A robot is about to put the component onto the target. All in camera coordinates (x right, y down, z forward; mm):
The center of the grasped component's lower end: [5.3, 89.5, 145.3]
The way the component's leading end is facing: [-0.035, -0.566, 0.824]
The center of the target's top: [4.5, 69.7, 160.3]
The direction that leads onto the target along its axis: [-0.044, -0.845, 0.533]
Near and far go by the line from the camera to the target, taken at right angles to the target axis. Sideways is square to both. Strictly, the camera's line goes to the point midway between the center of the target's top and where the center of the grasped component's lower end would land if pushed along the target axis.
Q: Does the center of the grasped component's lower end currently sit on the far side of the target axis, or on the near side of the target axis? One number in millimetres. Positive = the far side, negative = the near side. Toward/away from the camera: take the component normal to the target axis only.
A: -2
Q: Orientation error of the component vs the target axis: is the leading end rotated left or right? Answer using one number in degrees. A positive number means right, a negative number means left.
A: 0
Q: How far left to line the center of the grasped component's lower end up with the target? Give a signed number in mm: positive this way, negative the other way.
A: 0
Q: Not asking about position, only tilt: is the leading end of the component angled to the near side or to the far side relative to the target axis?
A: far side
